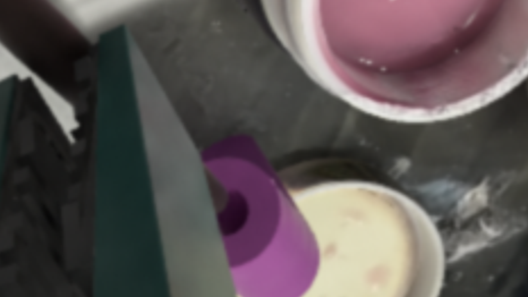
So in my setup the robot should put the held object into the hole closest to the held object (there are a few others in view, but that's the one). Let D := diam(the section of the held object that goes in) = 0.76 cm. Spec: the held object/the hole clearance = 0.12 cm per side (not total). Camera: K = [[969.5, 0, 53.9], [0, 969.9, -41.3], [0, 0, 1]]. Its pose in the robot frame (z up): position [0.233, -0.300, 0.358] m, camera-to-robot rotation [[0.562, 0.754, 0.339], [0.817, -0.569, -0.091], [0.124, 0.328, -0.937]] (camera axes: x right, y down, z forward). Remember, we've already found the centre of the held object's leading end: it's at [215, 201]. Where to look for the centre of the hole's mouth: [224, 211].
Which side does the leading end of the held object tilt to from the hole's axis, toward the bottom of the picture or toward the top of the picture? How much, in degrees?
0°
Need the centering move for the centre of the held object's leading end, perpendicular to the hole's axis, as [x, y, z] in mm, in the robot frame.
[-0.9, -0.5, -1.5]
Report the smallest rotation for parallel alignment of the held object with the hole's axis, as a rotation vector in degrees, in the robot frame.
[0, 0, -1]
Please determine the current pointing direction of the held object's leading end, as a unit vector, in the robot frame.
[0.86, 0.01, -0.51]
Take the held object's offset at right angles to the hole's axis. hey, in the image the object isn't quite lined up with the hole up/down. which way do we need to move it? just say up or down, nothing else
up
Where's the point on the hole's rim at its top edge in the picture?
[222, 187]
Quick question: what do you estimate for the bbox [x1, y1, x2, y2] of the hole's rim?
[201, 187, 248, 236]
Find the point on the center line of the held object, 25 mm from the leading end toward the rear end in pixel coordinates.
[171, 160]
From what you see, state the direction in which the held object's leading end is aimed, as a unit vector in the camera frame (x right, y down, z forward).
[0.43, 0.48, 0.77]
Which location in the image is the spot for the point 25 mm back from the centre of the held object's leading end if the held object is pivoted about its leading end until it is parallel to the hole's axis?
[172, 158]
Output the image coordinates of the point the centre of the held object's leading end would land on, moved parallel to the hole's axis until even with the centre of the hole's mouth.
[231, 217]
